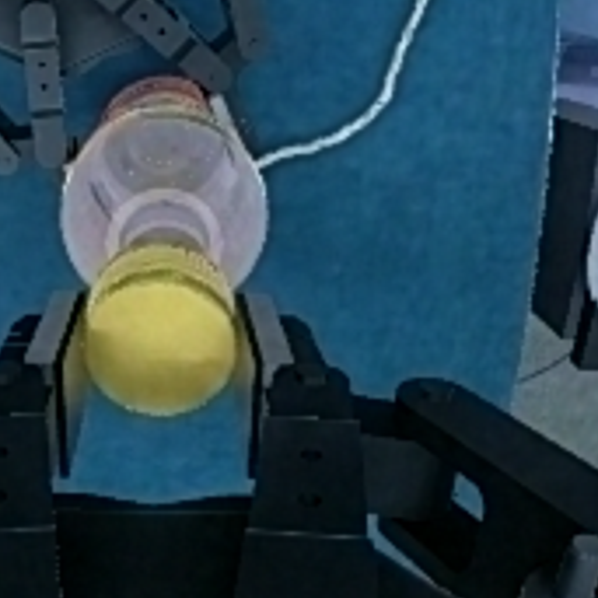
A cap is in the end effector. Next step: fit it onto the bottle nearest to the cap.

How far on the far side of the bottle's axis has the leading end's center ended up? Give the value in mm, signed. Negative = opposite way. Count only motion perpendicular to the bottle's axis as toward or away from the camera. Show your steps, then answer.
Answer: Leading end at [161, 309], bottle at [164, 267]
Gap along the axis ≈ 35.2 mm
Pushed straight on, it lands at [162, 259]
Its miss has a component of 8.4 px to the near side
Scale that way ≈ 3.74 px/mm
Offset = 8.4 / 3.74 = 2.2 mm
Answer: -2.2
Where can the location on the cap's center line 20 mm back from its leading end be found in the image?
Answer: [160, 348]
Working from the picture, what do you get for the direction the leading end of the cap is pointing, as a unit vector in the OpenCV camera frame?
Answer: [0.01, -0.30, 0.95]
